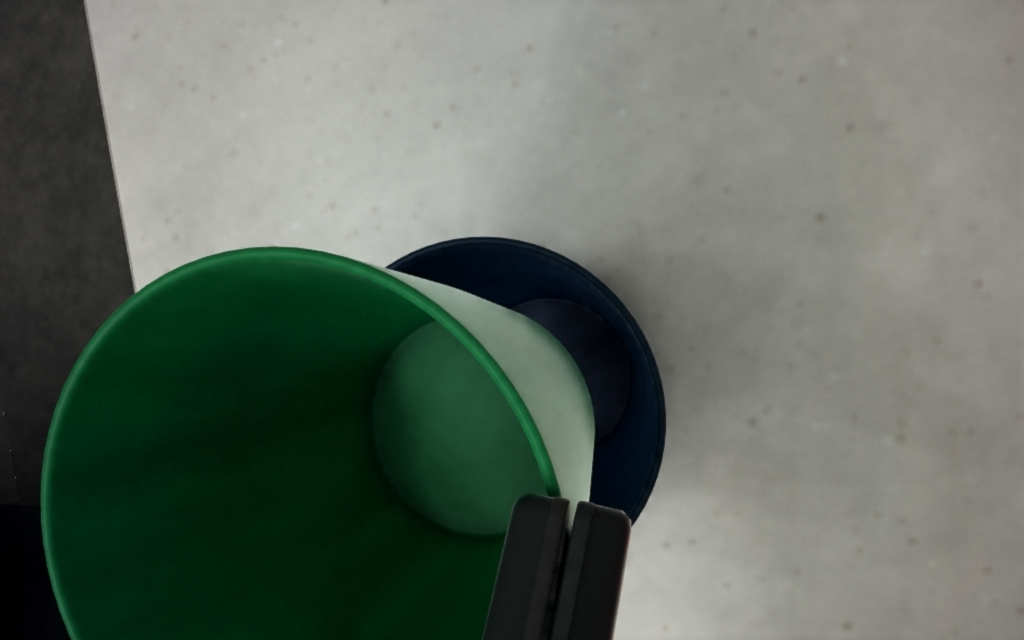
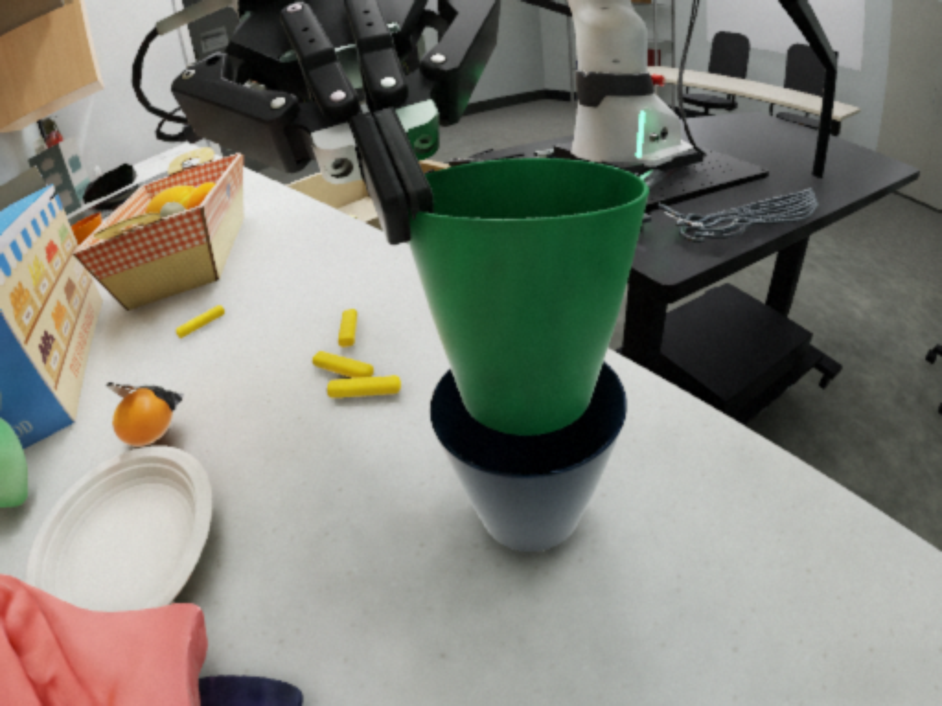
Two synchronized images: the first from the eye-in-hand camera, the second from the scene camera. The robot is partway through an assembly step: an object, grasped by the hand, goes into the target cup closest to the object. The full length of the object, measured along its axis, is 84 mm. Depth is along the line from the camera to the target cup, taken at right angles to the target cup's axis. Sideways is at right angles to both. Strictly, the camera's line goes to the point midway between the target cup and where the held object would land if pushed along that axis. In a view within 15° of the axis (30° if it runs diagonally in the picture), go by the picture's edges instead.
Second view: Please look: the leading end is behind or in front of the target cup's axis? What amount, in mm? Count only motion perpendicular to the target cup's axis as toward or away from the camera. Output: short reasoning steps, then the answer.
The second view: leading end at (526,391), target cup at (528,397)
The first view: leading end at (478,422), target cup at (481,417)
Let g be the gap along the axis, d the offset away from the second view's camera, and s the offset to the right in the second view
s ≈ -0.5 mm
In the second view it looks 2.5 mm out along the axis: 0.72 g + 0.7 d = 2.5
In the first view it looks 1.0 mm out along the axis: 0.29 g + 0.85 d + 0.45 s = 1.0
Solving: g = 3.1 mm, d = 0.4 mm
Answer: Behind, 0.4 mm

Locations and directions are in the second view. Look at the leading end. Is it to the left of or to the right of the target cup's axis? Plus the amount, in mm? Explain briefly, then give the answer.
Leading end at (526,391), target cup at (528,397)
Gap along the axis ≈ 3.1 mm
Pushed straight in, it lands at (526,396)
Its miss has a component of 1.4 px to the left
Scale that way ≈ 2.49 px/mm
Offset = 1.4 / 2.49 = 0.6 mm
Answer: Left, 0.6 mm

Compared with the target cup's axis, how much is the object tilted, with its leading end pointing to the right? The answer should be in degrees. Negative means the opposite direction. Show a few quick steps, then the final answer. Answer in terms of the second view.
Leading end at (526,391)
50 mm back along its center line: (523,276)
If it were straight, that would be at (521,281)
The difference has a component of 2.7 px to the right
At about 2.96 px/mm, that's 2.7 / 2.96 = 0.9 mm
Its rear end leans asin(0.9 / 50) = 1° that way, so its leading end points to the left
Answer: -1

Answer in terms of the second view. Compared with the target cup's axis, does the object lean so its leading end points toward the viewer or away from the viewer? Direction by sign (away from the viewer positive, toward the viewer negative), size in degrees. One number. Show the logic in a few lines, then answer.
If it were straight, the object would be seen about 47° from end-on
It's seen about 51° from end-on
Its rear end leans 51 - 47 = 4° away from the viewer, so its leading end points toward the viewer
Answer: -4

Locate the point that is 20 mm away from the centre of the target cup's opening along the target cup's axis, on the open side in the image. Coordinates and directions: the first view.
(455,432)

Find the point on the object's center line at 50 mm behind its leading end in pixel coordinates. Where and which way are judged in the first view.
(383,484)

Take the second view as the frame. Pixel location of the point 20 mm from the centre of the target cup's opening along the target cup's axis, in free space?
(526,359)

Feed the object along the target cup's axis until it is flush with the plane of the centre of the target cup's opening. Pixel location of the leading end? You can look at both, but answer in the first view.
(482,420)
